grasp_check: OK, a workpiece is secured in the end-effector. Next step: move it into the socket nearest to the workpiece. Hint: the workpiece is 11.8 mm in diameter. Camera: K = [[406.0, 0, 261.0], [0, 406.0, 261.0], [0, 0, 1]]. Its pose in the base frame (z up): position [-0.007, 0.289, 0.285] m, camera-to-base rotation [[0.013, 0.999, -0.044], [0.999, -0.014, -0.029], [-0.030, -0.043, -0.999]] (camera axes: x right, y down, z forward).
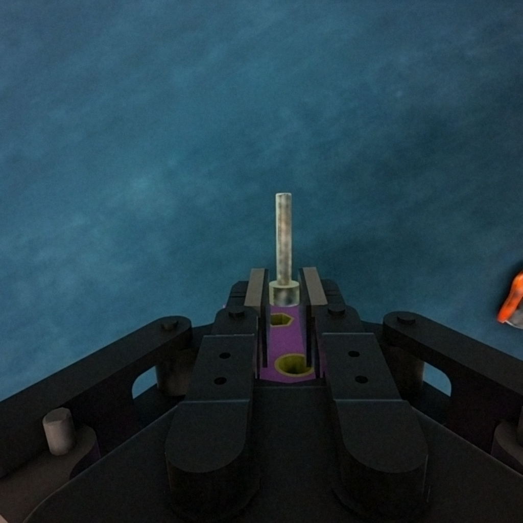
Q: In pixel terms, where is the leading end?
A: (284, 302)
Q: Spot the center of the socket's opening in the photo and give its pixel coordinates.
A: (295, 364)
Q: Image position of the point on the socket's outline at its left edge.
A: (278, 364)
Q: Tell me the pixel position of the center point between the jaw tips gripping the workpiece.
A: (284, 298)
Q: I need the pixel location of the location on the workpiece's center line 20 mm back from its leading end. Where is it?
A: (283, 251)
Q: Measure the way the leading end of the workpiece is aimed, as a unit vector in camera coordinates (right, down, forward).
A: [0.02, 0.98, 0.20]
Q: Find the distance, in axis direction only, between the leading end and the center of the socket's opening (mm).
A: 31
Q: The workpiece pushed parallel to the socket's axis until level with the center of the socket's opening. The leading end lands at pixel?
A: (284, 371)
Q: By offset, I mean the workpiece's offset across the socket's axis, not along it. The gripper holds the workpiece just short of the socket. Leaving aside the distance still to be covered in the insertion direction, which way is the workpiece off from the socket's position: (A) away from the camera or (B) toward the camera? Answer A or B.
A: B
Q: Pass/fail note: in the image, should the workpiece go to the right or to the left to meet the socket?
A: To the right
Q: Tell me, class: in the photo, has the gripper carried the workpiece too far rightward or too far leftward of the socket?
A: It has carried it too far leftward.
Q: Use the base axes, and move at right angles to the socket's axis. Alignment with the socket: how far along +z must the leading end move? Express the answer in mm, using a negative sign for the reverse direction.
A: -5
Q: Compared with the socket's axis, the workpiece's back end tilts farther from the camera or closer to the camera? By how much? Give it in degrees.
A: 6° farther
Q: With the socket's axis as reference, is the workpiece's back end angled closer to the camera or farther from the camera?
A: Farther
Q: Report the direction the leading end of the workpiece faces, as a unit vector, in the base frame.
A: [0.97, 0.00, -0.25]
